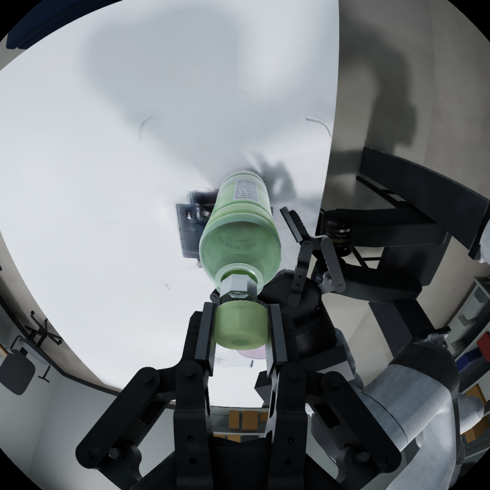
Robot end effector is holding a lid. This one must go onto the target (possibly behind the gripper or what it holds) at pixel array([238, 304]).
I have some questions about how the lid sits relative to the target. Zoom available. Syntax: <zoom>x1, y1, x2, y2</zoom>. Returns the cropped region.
<zoom>190, 260, 290, 360</zoom>
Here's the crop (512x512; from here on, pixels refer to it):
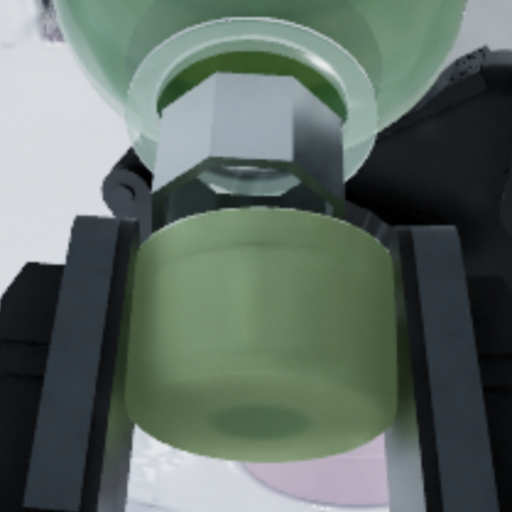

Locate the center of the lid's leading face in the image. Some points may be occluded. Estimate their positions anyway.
x=264, y=275

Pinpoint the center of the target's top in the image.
x=246, y=226

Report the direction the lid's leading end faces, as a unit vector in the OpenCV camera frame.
[0.01, -0.69, 0.73]

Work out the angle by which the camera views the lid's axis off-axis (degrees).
61

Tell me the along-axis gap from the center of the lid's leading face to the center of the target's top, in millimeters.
7.4

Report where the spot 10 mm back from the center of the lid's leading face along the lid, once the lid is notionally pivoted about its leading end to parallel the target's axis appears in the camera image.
x=262, y=345

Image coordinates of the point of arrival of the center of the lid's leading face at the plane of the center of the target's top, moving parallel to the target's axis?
x=265, y=227

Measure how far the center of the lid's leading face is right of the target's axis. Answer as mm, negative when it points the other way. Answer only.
2.2

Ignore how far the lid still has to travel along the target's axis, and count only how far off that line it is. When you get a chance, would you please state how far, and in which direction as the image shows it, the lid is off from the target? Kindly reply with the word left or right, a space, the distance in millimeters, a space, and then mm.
right 2.2 mm

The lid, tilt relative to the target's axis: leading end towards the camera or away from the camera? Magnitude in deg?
12 degrees towards

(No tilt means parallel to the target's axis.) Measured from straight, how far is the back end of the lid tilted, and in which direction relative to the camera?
12°, away from the camera
